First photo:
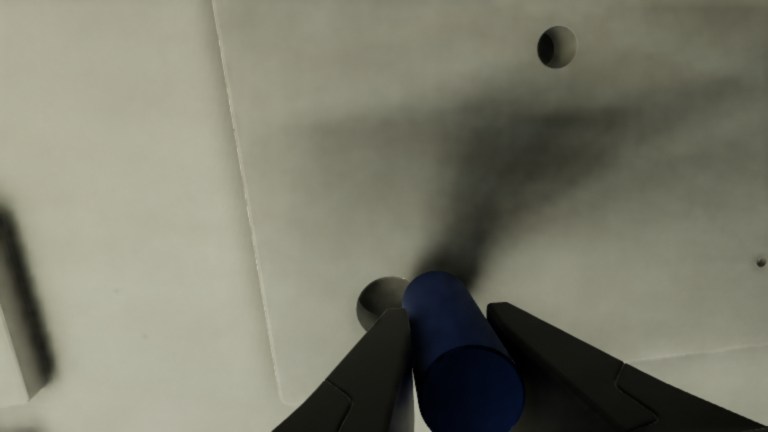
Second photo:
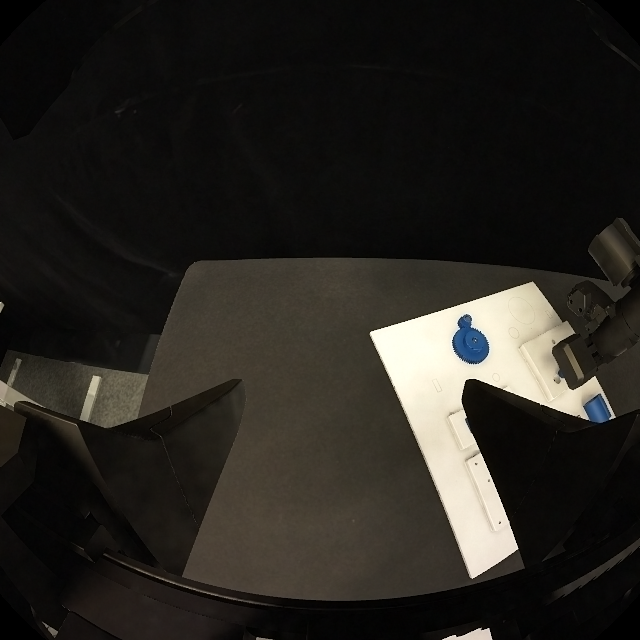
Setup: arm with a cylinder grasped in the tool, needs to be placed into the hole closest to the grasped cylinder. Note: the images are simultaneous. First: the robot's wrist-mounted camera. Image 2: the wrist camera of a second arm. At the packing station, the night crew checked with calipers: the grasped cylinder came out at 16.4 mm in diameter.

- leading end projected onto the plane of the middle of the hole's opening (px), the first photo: [432, 295]
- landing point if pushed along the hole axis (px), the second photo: [559, 375]
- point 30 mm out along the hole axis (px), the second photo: [568, 370]
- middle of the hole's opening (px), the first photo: [390, 308]
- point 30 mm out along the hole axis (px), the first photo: [402, 372]
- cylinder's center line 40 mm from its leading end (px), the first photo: [462, 373]
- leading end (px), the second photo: [561, 374]
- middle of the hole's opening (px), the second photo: [557, 379]

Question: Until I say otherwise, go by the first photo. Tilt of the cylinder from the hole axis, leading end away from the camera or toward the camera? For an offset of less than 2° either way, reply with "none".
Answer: away

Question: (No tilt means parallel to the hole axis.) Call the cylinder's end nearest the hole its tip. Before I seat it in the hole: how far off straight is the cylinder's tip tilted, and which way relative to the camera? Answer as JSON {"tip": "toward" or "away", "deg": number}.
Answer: {"tip": "away", "deg": 8}

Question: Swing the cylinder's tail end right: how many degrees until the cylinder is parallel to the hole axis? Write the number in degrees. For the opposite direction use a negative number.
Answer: 1
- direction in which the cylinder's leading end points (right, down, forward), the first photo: [-0.02, -0.13, 0.99]

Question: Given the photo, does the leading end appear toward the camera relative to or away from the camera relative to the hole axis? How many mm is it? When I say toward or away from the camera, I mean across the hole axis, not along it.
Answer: 0 mm
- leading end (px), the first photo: [435, 303]

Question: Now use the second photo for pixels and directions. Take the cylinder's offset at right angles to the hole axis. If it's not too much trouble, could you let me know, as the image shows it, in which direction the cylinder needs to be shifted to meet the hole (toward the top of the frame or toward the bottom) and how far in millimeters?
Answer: Toward the bottom of the frame, 2 mm

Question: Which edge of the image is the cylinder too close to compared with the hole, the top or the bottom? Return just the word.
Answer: top

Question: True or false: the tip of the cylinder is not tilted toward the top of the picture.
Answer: True

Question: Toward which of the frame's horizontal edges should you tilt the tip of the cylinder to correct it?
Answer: Toward the top edge
